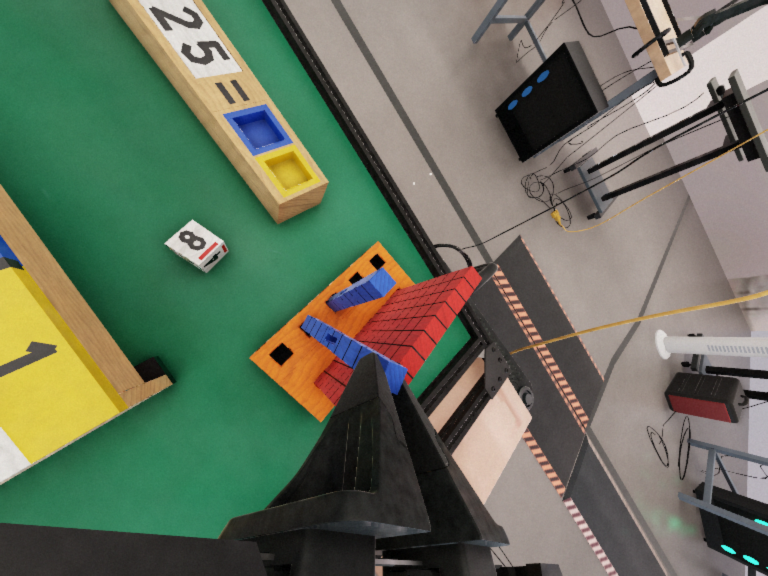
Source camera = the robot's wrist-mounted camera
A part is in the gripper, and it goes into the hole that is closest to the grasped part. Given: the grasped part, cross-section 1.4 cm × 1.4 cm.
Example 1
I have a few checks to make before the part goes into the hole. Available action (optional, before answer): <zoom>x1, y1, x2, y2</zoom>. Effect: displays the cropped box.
<zoom>250, 260, 350, 360</zoom>
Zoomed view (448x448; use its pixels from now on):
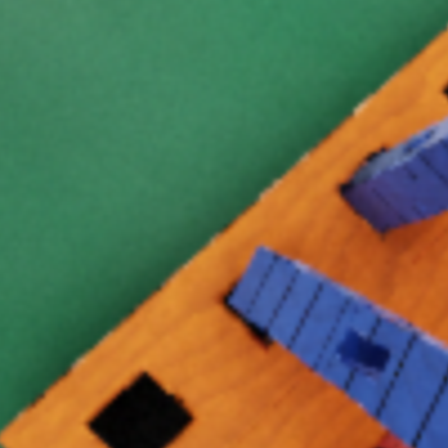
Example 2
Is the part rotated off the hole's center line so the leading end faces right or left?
left
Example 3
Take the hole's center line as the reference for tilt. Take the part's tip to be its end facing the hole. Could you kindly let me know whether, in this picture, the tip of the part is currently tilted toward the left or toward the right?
The tip is tilted toward the left.
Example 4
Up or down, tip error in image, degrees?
Up 13°
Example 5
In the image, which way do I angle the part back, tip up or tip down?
Tip down
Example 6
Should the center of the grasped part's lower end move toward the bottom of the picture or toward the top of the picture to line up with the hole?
down
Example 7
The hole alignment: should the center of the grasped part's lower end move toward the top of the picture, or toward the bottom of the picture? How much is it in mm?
down, 2.9 mm
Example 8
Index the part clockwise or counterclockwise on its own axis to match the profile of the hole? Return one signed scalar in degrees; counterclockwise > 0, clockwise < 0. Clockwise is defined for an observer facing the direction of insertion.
-21
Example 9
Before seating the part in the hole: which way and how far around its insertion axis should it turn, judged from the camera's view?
clockwise 21°
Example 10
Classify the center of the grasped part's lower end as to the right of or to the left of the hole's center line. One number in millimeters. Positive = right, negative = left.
-0.7
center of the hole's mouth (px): (270, 298)
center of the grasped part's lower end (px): (271, 285)
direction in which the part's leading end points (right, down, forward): [-0.56, -0.07, 0.83]
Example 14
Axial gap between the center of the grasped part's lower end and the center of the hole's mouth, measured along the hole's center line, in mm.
Hard to tell from nearly end-on: probably 0 to 19 mm. A look from the side would settle it.
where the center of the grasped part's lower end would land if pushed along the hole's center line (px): (268, 285)
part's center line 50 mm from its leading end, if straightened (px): (314, 276)
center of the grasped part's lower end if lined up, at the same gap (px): (273, 298)
